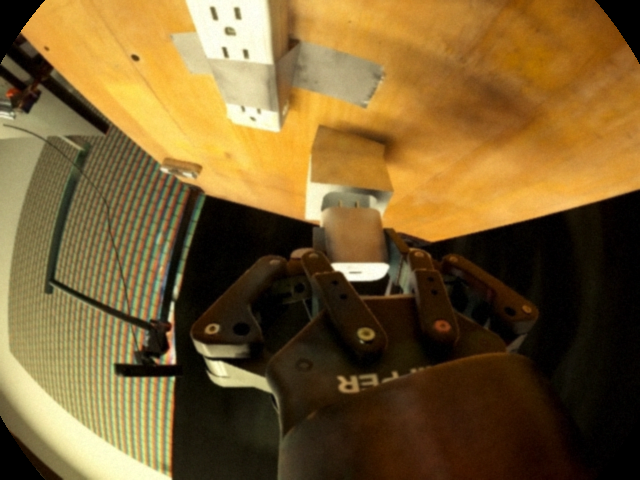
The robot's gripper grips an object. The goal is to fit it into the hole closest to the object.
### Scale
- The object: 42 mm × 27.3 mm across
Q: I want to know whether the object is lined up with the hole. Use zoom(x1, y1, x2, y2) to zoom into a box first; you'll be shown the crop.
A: zoom(260, 130, 440, 310)
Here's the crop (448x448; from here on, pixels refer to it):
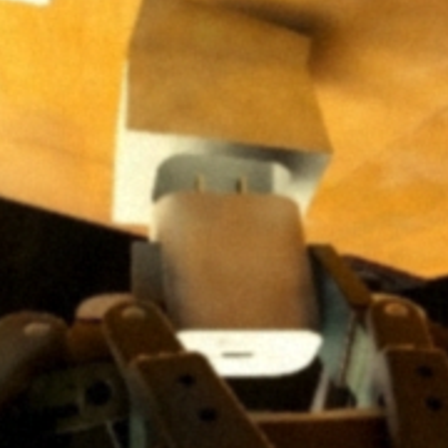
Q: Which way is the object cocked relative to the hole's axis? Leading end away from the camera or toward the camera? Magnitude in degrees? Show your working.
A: Leading end at (219, 178)
50 mm back along its center line: (234, 328)
If it were straight, that would be at (234, 319)
The difference has a component of 9.4 px away from the camera
At about 2.06 px/mm, that's 9.4 / 2.06 = 4.6 mm
Its rear end leans asin(4.6 / 50) = 5° that way, so its leading end points toward the camera
So: 5 degrees toward
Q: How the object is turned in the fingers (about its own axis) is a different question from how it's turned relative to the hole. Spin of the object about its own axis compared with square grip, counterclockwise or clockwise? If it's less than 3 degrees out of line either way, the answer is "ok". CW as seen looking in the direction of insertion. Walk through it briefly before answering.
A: Across its leading end, its midline runs from (195, 177) to (242, 179)
Square in the fingers, that would run from (195, 178) to (242, 179)
So it's rolled about 1° clockwise
So: ok
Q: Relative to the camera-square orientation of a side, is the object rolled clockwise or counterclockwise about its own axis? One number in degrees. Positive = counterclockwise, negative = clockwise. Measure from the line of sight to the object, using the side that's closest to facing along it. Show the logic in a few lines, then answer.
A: Across its leading end, its midline runs from (195, 177) to (242, 179)
Square to the camera, that would run from (195, 181) to (242, 176)
So it's rolled about 13° clockwise
So: -13
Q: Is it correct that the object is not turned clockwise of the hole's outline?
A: Yes
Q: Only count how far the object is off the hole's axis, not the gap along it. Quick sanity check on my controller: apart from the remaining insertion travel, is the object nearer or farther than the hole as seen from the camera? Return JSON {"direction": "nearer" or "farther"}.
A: {"direction": "nearer"}
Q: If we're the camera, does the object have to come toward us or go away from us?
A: away from us
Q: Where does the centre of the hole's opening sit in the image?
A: (221, 189)
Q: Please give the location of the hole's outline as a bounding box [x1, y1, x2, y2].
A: [152, 153, 290, 222]
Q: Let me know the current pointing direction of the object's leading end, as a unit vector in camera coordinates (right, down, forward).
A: [-0.02, -0.85, 0.52]
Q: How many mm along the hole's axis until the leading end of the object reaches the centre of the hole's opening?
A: 4.1 mm
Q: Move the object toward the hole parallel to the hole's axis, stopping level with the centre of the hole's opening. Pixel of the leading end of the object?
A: (218, 169)
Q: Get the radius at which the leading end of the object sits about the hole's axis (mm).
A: 9.2
